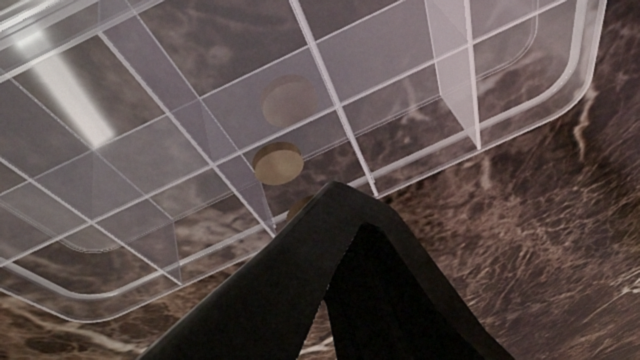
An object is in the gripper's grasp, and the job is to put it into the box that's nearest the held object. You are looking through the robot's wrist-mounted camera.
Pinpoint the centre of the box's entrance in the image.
(304, 182)
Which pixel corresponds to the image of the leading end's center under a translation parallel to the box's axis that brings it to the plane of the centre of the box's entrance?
(309, 200)
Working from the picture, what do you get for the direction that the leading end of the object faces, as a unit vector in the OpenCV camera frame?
[-0.26, -0.69, 0.68]
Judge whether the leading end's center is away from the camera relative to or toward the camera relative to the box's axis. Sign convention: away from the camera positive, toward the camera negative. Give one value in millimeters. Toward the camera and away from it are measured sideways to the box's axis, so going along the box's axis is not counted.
6.0
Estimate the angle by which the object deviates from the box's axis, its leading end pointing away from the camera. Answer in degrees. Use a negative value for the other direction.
4
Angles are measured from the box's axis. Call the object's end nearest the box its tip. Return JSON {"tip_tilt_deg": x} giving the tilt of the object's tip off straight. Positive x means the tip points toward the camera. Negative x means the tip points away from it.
{"tip_tilt_deg": -4}
